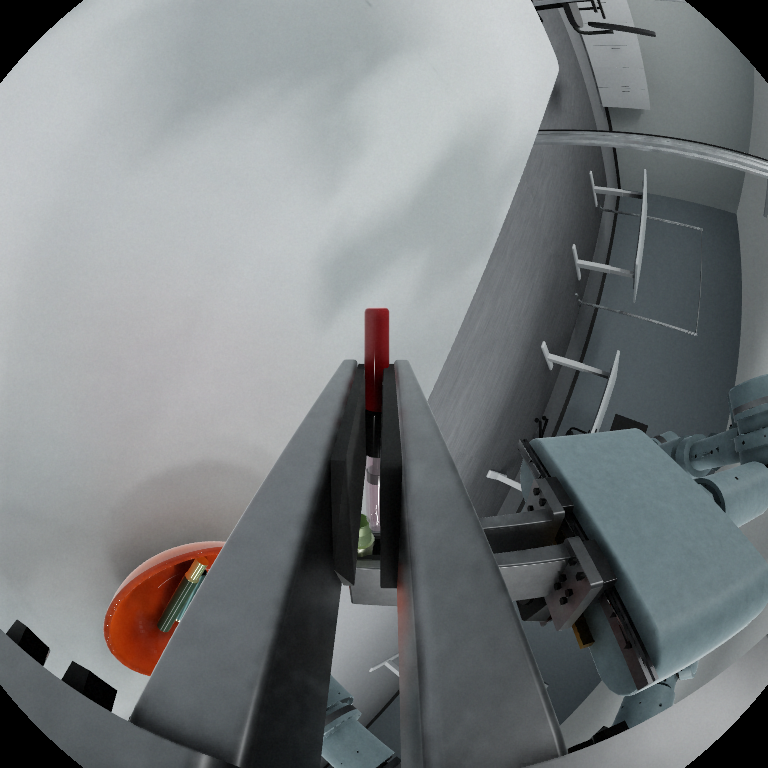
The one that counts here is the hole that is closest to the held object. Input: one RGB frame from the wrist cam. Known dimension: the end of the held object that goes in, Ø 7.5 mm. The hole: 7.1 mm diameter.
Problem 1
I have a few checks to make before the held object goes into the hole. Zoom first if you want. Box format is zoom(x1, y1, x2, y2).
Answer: zoom(280, 430, 440, 590)
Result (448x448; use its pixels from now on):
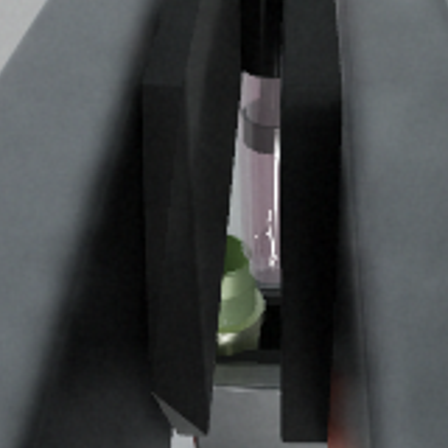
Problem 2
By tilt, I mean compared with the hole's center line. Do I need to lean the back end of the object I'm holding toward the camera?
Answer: Yes.
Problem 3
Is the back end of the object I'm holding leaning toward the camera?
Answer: No.
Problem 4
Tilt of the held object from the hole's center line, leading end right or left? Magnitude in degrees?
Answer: 0 deg
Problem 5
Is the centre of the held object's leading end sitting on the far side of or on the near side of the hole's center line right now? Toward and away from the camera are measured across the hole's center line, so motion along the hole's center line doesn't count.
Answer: near side
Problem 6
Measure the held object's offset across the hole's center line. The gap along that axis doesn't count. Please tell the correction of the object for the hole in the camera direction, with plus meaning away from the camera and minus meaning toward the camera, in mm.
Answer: +8 mm
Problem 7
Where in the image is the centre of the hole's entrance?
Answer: (221, 254)
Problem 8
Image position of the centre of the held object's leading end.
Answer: (272, 269)
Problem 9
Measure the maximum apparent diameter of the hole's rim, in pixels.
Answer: 55 px
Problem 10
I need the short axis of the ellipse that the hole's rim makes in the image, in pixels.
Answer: 38 px
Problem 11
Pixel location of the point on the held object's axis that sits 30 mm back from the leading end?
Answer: (271, 56)
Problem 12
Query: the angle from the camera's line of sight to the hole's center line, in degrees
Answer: 44 deg
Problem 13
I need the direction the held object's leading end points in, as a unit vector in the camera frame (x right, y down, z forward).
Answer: [0.00, 0.95, 0.31]
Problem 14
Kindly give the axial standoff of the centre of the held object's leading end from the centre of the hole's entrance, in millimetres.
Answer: 6 mm
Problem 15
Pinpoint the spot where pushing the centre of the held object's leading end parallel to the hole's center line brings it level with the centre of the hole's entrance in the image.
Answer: (273, 299)
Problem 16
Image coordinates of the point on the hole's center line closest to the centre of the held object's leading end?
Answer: (219, 223)
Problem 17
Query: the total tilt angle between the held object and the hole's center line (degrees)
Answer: 5 deg
